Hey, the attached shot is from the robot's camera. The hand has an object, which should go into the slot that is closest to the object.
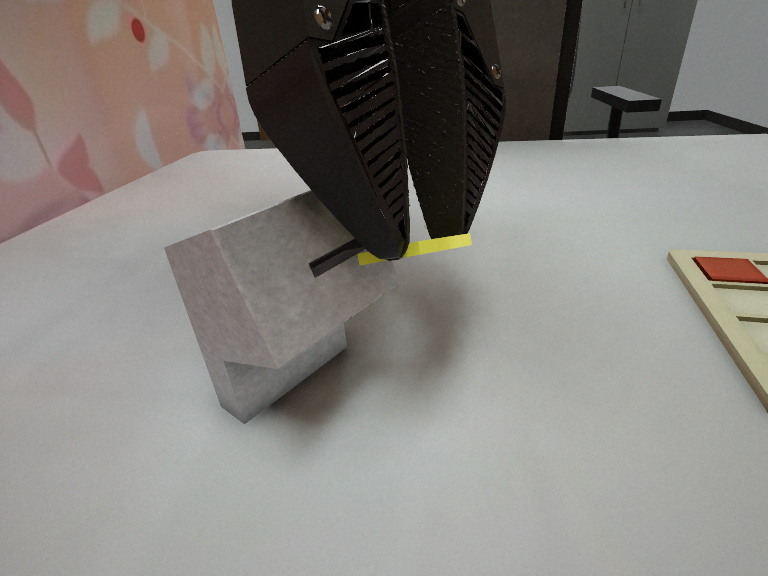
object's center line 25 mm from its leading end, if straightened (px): (446, 245)
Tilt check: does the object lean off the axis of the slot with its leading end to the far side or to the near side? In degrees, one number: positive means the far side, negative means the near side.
-1
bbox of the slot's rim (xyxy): [308, 232, 371, 278]
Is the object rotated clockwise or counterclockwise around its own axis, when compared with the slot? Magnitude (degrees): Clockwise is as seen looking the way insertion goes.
clockwise, 16°
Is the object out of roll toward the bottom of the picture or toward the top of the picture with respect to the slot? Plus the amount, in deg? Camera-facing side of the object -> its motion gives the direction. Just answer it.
up, 16°
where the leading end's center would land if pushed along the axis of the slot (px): (370, 257)
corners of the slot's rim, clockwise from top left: (308, 263), (366, 232), (371, 245), (314, 278)
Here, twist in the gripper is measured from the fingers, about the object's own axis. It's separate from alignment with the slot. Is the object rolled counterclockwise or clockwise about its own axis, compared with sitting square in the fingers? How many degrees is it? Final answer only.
clockwise, 1°
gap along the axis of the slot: 7.4 mm
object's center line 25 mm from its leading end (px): (447, 243)
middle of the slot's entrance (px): (342, 253)
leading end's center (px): (385, 255)
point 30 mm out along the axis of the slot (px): (411, 241)
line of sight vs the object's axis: 46°
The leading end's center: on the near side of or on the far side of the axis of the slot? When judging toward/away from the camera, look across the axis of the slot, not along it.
far side
